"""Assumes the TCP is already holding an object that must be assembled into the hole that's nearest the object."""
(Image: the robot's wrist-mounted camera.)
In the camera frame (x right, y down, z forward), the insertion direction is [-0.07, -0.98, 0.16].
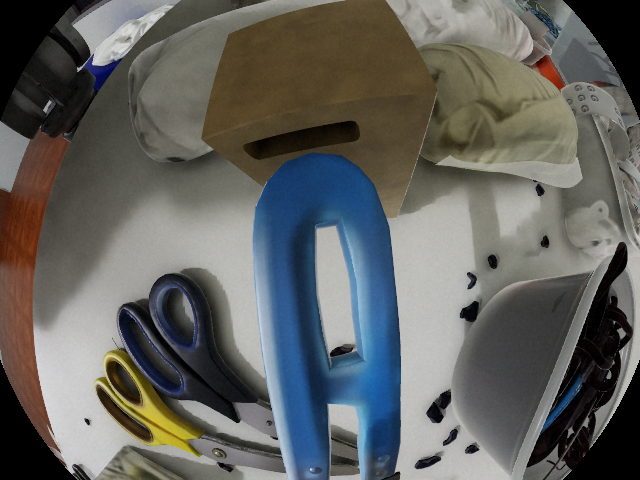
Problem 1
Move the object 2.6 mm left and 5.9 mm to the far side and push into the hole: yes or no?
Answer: No. Tilt the object's tail end 3.4° to the near side, pivoting on its leading end. Twist it 17.2° counterclockwise, as seen from its tail end. Then make that move, and guide it straight in.
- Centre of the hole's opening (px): x=300, y=140
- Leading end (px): x=314, y=155
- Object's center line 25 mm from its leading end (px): x=328, y=300
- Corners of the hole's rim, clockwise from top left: x=239, y=145, x=357, y=119, x=361, y=140, x=255, y=160
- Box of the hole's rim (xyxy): [239, 119, 361, 160]
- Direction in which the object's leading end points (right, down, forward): [-0.09, -0.99, 0.10]
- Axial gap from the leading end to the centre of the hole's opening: 7.4 mm
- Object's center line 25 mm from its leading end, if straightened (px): x=325, y=302
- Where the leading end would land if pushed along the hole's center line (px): x=312, y=123
